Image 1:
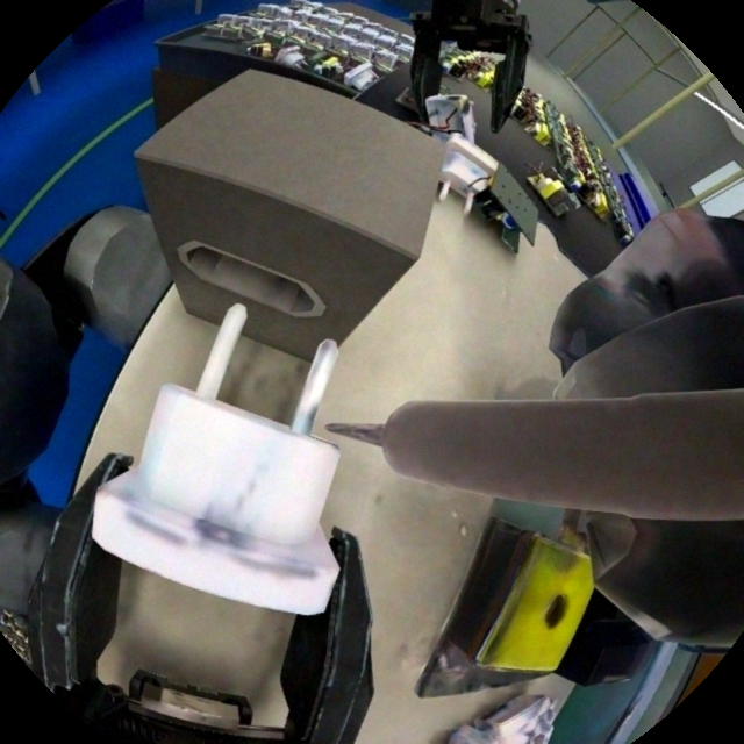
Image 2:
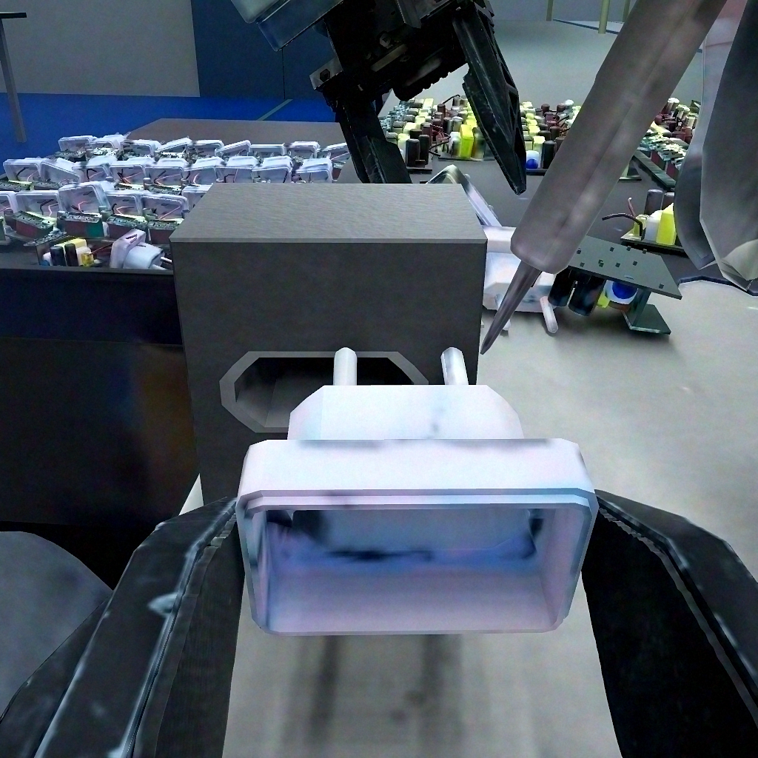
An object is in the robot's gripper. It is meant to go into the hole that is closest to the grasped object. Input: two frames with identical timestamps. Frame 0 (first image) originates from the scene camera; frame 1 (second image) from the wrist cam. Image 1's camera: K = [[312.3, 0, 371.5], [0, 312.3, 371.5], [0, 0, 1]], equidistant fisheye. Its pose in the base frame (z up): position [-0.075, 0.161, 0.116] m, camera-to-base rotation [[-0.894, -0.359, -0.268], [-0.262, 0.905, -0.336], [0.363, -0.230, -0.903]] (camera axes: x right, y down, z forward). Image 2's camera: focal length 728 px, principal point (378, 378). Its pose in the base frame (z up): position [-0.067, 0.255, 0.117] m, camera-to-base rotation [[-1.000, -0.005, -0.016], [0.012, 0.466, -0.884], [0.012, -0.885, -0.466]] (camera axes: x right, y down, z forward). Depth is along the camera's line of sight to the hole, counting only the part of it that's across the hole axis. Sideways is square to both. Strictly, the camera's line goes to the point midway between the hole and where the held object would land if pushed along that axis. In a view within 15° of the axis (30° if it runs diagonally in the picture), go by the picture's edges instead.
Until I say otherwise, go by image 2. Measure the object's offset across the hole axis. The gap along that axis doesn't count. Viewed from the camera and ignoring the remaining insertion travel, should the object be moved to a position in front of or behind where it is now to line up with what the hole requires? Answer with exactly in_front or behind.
behind

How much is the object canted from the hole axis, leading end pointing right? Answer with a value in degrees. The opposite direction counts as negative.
-1

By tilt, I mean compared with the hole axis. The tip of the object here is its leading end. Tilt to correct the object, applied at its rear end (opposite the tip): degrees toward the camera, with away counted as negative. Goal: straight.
10°

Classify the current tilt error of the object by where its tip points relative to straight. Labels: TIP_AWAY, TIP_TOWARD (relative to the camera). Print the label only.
TIP_TOWARD

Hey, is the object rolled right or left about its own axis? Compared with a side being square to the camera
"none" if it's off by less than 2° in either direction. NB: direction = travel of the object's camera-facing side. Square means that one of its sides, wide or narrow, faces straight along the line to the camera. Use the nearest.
Right

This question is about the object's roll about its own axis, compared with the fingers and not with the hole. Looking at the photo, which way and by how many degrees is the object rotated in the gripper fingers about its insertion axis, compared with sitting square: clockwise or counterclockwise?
counterclockwise, 2°

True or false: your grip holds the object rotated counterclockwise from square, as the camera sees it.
True
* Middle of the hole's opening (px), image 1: (247, 280)
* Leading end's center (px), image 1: (286, 323)
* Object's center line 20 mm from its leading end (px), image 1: (249, 423)
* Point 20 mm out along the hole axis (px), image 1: (213, 350)
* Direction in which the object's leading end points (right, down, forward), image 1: [0.31, -0.93, 0.18]
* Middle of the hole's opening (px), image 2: (324, 393)
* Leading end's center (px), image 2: (398, 351)
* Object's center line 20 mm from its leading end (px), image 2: (403, 425)
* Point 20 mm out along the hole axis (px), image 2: (318, 446)
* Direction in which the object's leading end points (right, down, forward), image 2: [-0.02, -0.61, 0.79]
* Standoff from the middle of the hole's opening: 13.6 mm
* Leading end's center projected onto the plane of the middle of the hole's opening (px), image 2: (396, 321)
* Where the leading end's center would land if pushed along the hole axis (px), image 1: (310, 268)

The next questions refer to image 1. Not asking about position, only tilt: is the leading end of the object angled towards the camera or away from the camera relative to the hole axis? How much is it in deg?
9° towards
